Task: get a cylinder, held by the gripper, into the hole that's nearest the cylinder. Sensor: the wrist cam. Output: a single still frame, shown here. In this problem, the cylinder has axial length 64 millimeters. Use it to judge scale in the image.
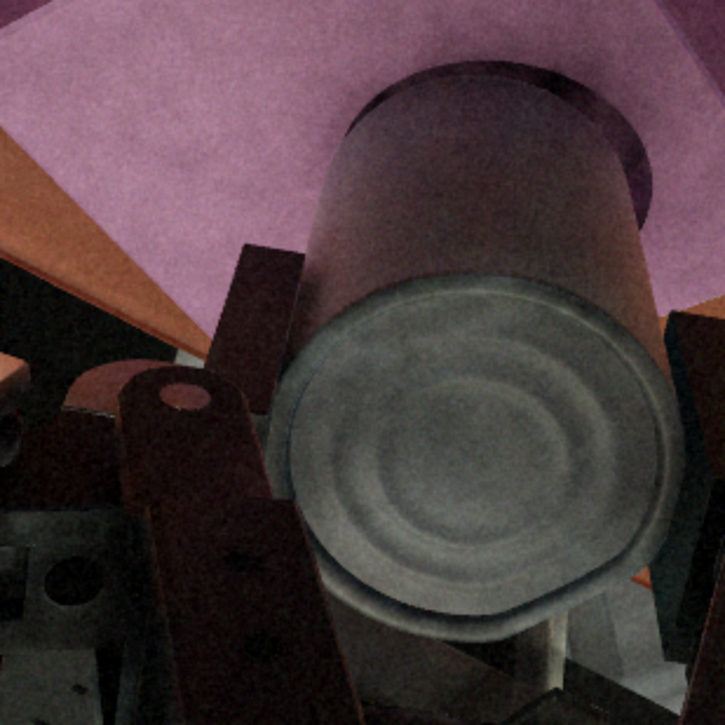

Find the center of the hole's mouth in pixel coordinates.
(493, 185)

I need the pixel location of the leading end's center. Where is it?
(474, 223)

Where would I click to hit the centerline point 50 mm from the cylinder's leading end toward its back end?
(472, 402)

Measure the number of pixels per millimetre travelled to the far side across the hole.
5.3

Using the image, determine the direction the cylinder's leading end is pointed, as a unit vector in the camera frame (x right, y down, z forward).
[0.05, -0.38, 0.92]

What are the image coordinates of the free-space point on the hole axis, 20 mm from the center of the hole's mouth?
(482, 287)

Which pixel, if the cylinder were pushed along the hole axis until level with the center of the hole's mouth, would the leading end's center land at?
(478, 184)

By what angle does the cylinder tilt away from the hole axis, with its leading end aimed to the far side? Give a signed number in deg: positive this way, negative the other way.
+20.5

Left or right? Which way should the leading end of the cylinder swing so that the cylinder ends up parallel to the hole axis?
Right

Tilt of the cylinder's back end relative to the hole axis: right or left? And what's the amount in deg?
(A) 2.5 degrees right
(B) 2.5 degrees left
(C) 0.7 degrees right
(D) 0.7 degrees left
A
